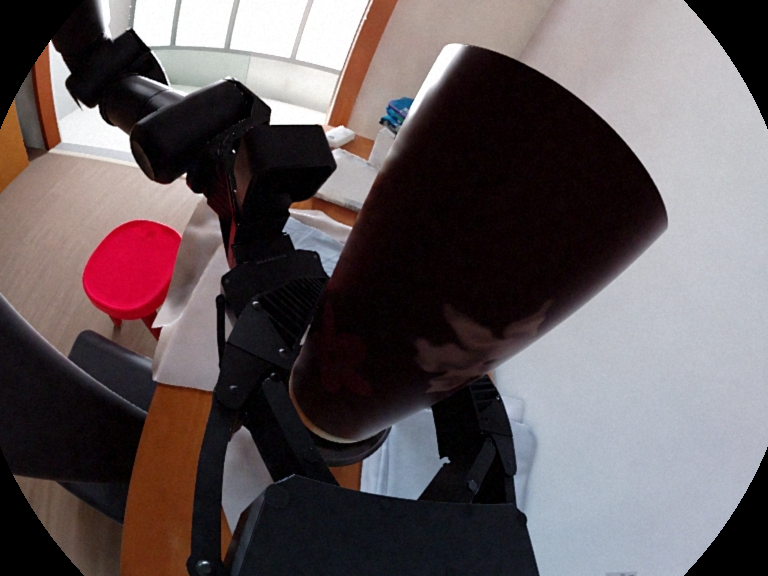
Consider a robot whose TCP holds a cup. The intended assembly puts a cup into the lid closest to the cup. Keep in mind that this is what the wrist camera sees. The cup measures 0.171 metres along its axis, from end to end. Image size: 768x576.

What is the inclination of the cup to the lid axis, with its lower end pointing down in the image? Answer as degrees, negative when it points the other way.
+9
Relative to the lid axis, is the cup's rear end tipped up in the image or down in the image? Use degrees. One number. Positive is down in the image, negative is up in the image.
-9
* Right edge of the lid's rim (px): (386, 404)
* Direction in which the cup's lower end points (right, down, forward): [-0.47, 0.66, 0.59]
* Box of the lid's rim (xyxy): [282, 350, 386, 451]
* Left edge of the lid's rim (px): (282, 390)
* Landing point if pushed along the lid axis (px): (335, 398)
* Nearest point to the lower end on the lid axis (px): (340, 393)
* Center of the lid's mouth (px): (335, 398)
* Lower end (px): (339, 393)
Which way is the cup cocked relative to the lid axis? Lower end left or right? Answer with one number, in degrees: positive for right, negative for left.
-8
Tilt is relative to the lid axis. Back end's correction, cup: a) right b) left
b
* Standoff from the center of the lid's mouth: 12.7 mm
